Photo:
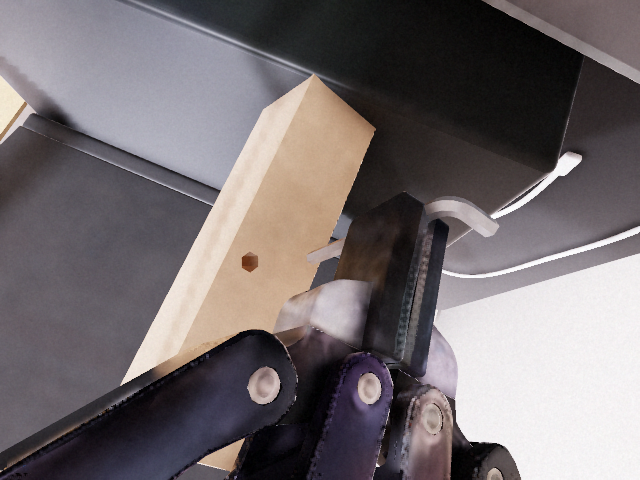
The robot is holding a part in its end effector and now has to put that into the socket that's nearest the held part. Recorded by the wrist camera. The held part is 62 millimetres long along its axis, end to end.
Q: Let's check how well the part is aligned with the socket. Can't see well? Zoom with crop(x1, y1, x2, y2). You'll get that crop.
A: crop(220, 190, 410, 380)
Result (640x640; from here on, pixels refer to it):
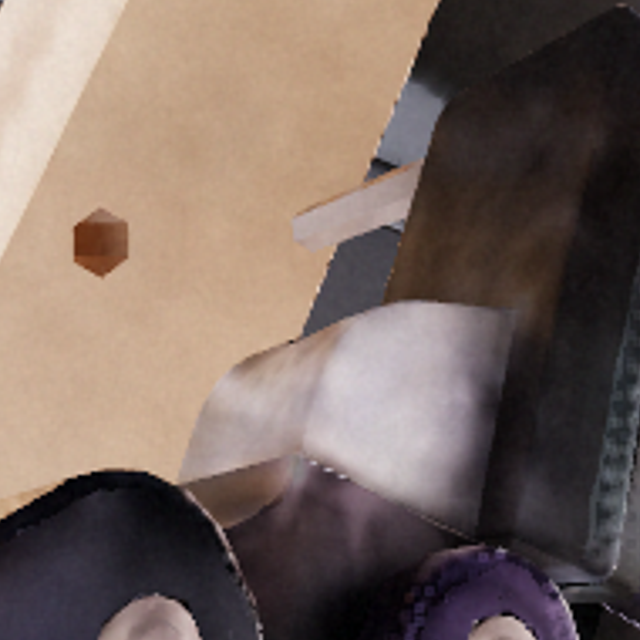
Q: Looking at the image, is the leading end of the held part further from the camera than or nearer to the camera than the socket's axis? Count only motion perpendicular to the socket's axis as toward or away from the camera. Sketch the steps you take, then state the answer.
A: Leading end at [309, 229], socket at [101, 242]
Gap along the axis ≈ 29.5 mm
Pushed straight in, it lands at [172, 231]
Its miss has a component of 71.5 px further from the camera
Scale that way ≈ 8.11 px/mm
Offset = 71.5 / 8.11 = 8.8 mm
Final answer: Further
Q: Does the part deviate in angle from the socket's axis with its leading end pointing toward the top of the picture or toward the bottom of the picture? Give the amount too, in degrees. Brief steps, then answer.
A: Leading end at [309, 229]
10 mm back along its center line: [364, 208]
If it were straight, that would be at [367, 228]
The difference has a component of 20.9 px toward the top of the picture
At about 10.95 px/mm, that's 20.9 / 10.95 = 1.9 mm
Its tail end leans asin(1.9 / 10) = 11° that way, so its leading end points toward the bottom of the picture
Final answer: Down, 11°
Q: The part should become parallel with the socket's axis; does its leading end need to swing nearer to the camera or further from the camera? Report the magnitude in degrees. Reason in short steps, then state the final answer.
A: Leading end at [309, 229]
10 mm back along its center line: [364, 208]
If it were straight, that would be at [367, 228]
The difference has a component of 2.1 px nearer to the camera
At about 9.04 px/mm, that's 2.1 / 9.04 = 0.2 mm
Its tail end leans asin(0.2 / 10) = 1° that way, so its leading end points further from the camera
Final answer: Nearer, 1°
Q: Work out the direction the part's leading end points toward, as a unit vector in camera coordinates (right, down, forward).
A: [-0.52, 0.23, 0.82]
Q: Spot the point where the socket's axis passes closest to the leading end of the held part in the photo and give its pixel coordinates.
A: [229, 243]
